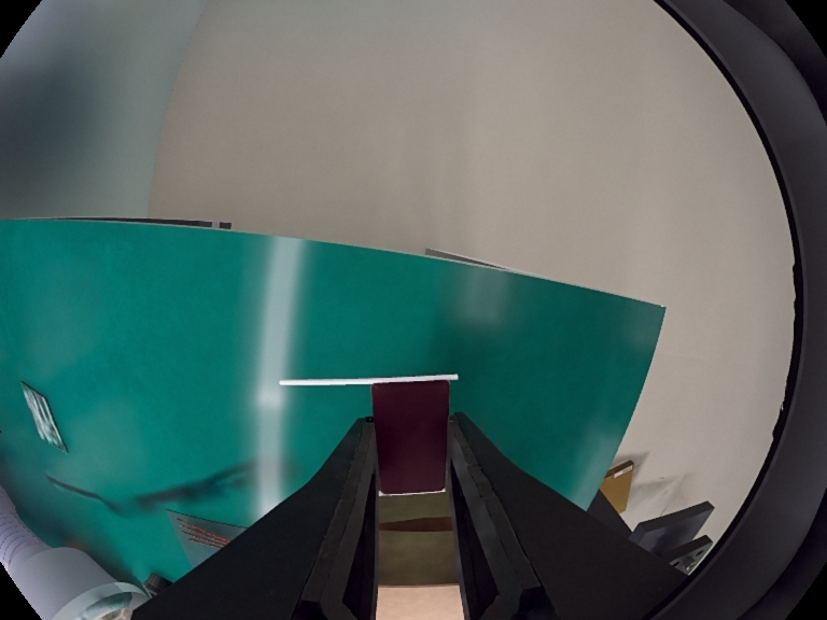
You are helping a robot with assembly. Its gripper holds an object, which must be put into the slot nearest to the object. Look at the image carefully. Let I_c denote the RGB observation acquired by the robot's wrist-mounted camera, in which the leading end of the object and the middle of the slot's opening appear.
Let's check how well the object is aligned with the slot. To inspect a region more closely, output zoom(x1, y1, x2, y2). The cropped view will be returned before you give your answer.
zoom(250, 290, 580, 620)
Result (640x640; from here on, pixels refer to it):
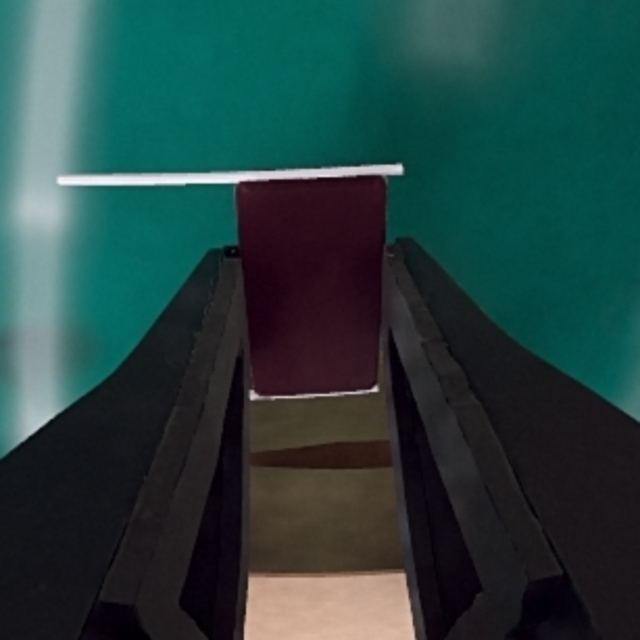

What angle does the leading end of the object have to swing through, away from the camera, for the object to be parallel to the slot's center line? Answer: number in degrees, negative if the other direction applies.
0

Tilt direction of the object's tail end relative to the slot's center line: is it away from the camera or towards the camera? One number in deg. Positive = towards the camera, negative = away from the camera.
0

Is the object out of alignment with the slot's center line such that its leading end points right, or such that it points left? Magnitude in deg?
Right, 4°

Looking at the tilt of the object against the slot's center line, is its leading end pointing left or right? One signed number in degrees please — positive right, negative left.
4

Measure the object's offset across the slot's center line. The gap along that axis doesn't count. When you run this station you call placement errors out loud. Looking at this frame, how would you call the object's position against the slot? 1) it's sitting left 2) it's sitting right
1

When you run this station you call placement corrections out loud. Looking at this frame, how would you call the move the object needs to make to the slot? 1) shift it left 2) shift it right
2

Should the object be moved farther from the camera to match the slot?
Yes

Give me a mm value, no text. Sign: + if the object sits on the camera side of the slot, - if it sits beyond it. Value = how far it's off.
10.9

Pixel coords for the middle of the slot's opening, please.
(333, 455)

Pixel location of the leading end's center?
(249, 397)

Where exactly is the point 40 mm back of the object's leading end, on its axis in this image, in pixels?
(230, 195)

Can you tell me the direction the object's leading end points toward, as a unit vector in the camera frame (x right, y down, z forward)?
[0.02, 0.98, 0.20]

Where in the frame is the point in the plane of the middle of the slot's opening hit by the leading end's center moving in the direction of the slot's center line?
(251, 490)

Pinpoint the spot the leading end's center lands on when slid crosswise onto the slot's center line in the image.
(341, 361)

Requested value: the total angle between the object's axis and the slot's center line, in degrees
4°
